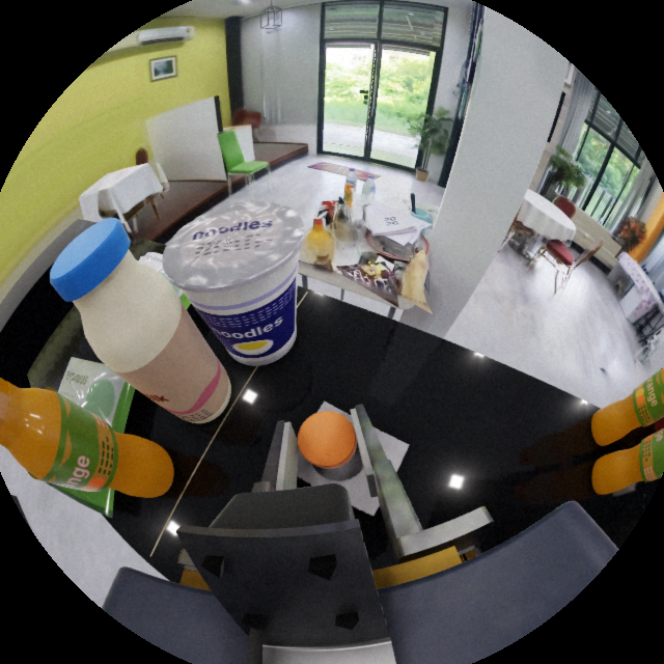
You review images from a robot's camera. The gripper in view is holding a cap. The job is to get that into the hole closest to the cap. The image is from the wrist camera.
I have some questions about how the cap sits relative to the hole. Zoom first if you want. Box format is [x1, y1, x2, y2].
[240, 350, 380, 490]
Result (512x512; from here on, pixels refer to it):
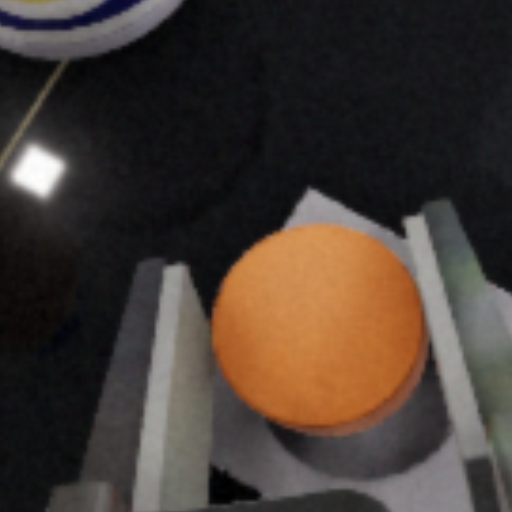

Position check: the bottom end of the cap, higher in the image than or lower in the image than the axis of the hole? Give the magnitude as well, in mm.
higher, 5.5 mm

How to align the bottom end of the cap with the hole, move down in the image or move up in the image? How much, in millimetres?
down, 5.5 mm

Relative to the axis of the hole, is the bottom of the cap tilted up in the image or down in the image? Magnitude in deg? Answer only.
0 deg
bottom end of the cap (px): (330, 341)
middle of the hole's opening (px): (362, 378)
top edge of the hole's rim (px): (362, 277)
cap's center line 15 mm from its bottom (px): (318, 326)
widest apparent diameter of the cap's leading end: 195 px
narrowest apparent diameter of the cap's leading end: 185 px
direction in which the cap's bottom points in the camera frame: [0.11, 0.57, 0.82]
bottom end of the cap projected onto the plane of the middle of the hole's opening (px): (329, 346)
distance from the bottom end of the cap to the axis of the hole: 8.0 mm
